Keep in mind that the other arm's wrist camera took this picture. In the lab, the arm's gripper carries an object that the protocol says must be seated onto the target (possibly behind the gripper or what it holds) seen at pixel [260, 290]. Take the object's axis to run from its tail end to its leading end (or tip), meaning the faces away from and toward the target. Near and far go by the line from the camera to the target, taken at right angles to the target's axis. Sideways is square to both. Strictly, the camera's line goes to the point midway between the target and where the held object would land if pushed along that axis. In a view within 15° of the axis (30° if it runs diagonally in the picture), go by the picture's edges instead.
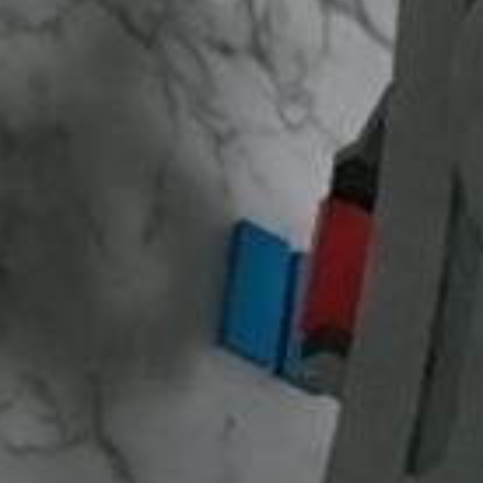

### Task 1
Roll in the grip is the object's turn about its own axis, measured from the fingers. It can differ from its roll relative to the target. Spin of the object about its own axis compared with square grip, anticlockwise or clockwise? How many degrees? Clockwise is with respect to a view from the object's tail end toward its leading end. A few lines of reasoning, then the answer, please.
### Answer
Across its leading end, its midline runs from (305, 265) to (362, 291)
Square in the fingers, that would run from (305, 266) to (362, 290)
So it's rolled about 2° clockwise
Answer: Clockwise, 2 degrees
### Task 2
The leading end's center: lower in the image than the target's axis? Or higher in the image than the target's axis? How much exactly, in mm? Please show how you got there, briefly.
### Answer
Leading end at (334, 278), target at (260, 290)
Gap along the axis ≈ 37.0 mm
Pushed straight on, it lands at (264, 303)
Its miss has a component of 13.6 px toward the bottom of the picture
Scale that way ≈ 3.27 px/mm
Offset = 13.6 / 3.27 = 4.2 mm
Answer: Lower, 4.2 mm
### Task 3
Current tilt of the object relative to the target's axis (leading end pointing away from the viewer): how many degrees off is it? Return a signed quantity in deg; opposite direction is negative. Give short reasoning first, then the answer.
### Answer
If it were straight, the object would be seen about 42° from end-on
It's seen about 28° from end-on
Its tail end leans 42 - 28 = 14° toward the viewer, so its leading end points away from the viewer
Answer: 14
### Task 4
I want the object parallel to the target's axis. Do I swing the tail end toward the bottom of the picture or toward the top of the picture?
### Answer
Down
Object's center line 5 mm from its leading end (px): (341, 274)
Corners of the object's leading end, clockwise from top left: (319, 199), (375, 225), (347, 360), (290, 334)
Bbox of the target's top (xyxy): [225, 216, 292, 366]
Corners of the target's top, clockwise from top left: (243, 216), (292, 241), (275, 366), (225, 343)
